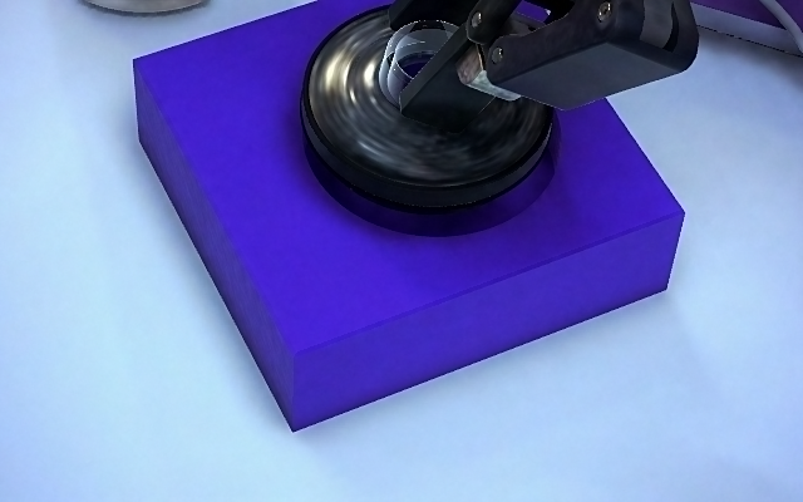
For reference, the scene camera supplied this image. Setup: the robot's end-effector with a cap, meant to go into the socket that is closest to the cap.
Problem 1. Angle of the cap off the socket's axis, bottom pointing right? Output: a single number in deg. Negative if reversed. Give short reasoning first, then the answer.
Bottom at (424, 126)
30 mm back along its center line: (432, 61)
If it were straight, that would be at (430, 61)
The difference has a component of 2.3 px right
At about 3.36 px/mm, that's 2.3 / 3.36 = 0.7 mm
Its rear end leans asin(0.7 / 30) = 1° that way, so its bottom points left
=> -1
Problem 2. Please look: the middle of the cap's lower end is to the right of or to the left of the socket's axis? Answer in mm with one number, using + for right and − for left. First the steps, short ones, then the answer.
Bottom at (424, 126), socket at (432, 133)
Gap along the axis ≈ 13.2 mm
Pushed straight in, it lands at (422, 153)
Its miss has a component of 8.0 px left
Scale that way ≈ 3.18 px/mm
Offset = 8.0 / 3.18 = 2.5 mm
=> -2.5
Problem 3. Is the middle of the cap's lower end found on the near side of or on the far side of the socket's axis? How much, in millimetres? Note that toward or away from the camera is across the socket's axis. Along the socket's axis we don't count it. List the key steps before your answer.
Bottom at (424, 126), socket at (432, 133)
Gap along the axis ≈ 13.2 mm
Pushed straight in, it lands at (422, 153)
Its miss has a component of 20.6 px to the near side
Scale that way ≈ 2.45 px/mm
Offset = 20.6 / 2.45 = 8.4 mm
=> near side, 8.4 mm
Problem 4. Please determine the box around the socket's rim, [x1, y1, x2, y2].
[302, 36, 561, 236]
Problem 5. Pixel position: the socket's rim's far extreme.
(440, 37)
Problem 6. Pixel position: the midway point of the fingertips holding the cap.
(422, 74)
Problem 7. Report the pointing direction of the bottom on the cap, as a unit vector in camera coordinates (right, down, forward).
[-0.07, 0.60, 0.80]
